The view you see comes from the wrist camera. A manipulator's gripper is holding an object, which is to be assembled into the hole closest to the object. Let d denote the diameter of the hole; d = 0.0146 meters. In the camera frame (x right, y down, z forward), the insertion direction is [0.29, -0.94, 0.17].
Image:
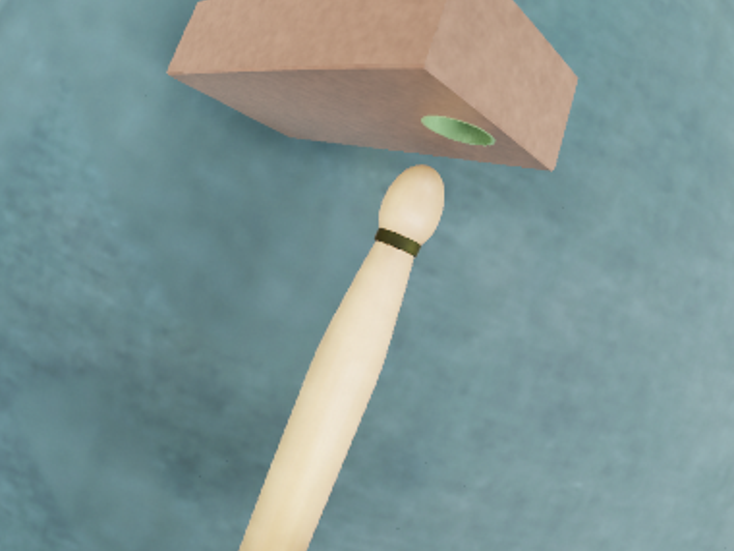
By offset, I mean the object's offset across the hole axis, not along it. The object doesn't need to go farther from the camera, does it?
No, it doesn't.

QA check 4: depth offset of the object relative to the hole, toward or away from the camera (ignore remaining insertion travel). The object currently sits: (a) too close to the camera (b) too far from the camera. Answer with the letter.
b

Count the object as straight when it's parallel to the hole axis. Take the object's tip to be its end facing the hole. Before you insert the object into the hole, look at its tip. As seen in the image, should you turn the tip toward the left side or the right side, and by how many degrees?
The left side, 5 degrees

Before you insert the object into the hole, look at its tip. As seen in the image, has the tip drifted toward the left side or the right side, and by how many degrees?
The right side, 5 degrees

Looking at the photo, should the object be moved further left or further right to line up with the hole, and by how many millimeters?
Further right, 3.6 mm

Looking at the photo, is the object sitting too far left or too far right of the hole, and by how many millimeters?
Too far left, 3.6 mm

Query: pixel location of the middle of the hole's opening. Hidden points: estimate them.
(458, 131)

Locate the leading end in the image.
(429, 167)

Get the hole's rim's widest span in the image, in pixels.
71 px

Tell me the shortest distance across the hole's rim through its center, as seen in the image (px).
19 px

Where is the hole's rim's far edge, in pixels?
(454, 139)

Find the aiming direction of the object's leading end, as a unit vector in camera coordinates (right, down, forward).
[0.37, -0.90, 0.21]

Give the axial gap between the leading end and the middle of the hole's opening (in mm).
5.3 mm

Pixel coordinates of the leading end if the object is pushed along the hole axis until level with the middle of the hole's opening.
(436, 146)
